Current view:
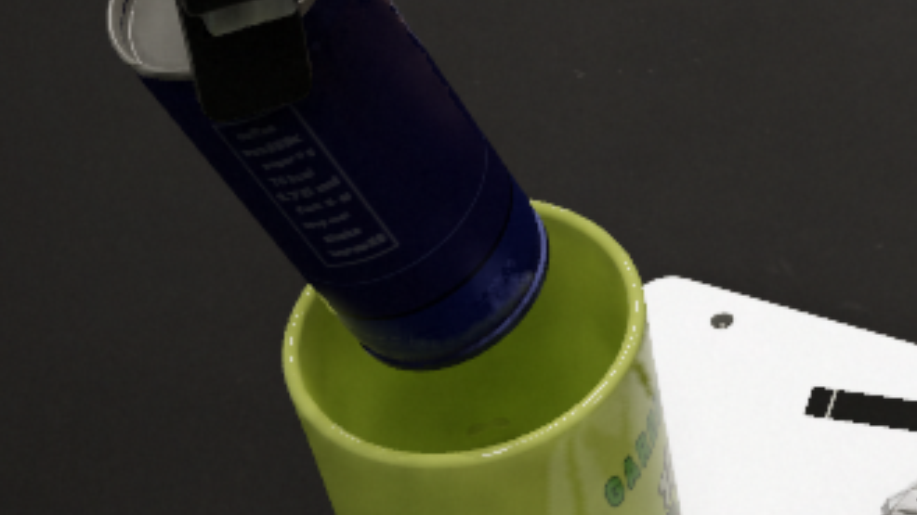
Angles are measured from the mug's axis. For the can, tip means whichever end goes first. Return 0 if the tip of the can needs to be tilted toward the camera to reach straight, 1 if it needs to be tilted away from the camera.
0
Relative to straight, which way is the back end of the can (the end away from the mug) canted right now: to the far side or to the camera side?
Camera side
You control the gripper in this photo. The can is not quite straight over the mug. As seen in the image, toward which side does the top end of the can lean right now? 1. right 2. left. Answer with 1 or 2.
2
